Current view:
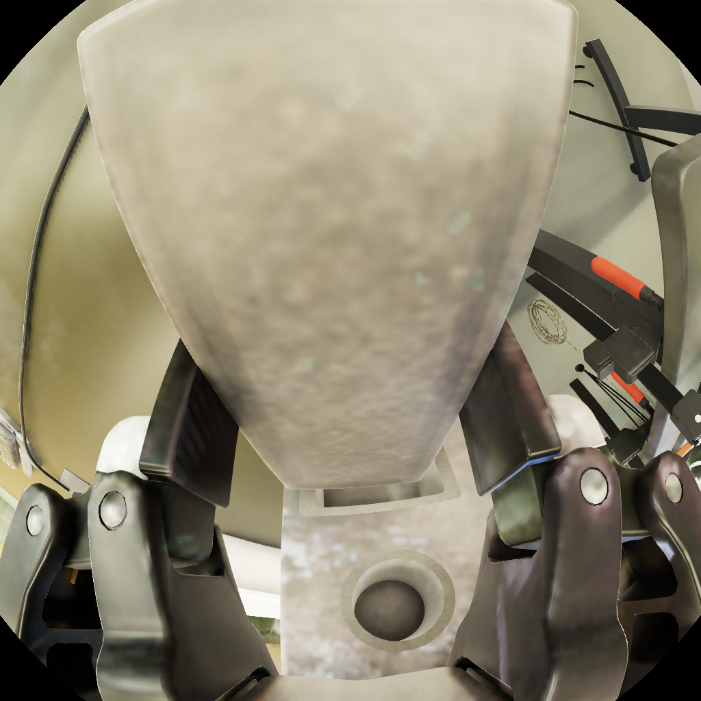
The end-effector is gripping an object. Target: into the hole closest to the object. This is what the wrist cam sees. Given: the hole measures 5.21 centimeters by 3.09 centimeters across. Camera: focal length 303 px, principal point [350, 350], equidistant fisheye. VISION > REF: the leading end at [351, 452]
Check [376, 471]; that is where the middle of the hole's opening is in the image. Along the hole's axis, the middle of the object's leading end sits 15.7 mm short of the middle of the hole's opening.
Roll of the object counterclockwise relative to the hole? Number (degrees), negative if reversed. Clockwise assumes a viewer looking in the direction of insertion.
-2.0
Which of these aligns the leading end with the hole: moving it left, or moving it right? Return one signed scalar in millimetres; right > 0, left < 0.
10
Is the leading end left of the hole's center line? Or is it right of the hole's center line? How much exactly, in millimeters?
Left, 10 mm
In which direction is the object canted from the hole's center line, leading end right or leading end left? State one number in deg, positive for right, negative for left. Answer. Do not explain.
-0.7
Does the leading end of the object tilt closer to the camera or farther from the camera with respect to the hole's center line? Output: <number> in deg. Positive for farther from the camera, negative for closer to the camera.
14.7
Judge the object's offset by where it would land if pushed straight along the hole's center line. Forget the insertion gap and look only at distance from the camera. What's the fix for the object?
Move it away from the camera.
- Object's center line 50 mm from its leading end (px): [346, 375]
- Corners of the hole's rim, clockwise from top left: [314, 447], [427, 436], [445, 492], [315, 508]
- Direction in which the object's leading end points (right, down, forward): [0.03, 0.65, 0.76]
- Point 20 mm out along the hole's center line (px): [378, 442]
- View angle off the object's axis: 21.7°
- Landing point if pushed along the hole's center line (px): [352, 474]
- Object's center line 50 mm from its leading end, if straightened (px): [345, 341]
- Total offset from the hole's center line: 10 mm
